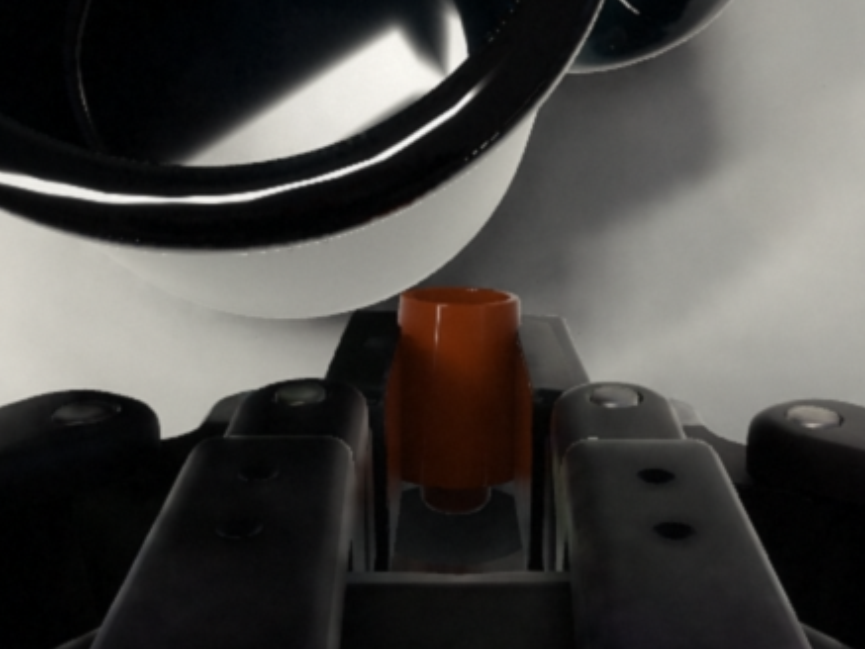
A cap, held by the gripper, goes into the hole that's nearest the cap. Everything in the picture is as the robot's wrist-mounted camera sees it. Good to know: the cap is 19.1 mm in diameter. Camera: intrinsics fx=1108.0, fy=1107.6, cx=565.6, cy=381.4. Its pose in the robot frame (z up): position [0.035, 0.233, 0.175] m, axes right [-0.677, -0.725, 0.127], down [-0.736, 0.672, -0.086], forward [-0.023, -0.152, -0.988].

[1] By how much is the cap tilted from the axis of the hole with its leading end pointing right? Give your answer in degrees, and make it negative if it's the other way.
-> 0.6
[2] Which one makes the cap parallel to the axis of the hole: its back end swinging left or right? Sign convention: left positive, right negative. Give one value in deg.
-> -0.6
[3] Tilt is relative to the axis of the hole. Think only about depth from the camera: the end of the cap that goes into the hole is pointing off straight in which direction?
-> Toward the camera
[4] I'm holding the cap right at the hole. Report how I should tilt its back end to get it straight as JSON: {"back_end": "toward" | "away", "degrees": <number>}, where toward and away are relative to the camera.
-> {"back_end": "toward", "degrees": 10.0}
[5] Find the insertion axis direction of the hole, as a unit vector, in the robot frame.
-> [-0.64, 0.61, -0.47]
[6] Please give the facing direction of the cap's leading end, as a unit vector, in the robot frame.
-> [-0.69, 0.65, -0.31]
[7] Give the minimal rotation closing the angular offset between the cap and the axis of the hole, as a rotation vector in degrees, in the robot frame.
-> [-7, -7, 0]
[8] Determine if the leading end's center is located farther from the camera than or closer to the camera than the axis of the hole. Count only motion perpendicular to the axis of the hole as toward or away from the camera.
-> Farther
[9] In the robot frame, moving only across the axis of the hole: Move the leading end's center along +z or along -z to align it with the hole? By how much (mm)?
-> +z, 1.4 mm
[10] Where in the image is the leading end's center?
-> (455, 505)
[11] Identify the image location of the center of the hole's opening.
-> (455, 521)
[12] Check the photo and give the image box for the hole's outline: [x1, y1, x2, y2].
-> [372, 482, 535, 565]
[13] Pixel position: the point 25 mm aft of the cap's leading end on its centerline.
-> (459, 322)
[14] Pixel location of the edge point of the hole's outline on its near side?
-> (453, 565)
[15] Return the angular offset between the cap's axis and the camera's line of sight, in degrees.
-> 70.8°
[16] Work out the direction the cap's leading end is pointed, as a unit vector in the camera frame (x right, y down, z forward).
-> [-0.04, 0.97, 0.22]
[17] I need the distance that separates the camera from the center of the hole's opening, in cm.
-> 15.0 cm
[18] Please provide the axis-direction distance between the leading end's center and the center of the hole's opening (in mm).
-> 1.6 mm
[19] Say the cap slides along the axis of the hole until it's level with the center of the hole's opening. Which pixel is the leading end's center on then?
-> (455, 515)
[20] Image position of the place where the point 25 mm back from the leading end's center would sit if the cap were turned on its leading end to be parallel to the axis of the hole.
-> (461, 331)
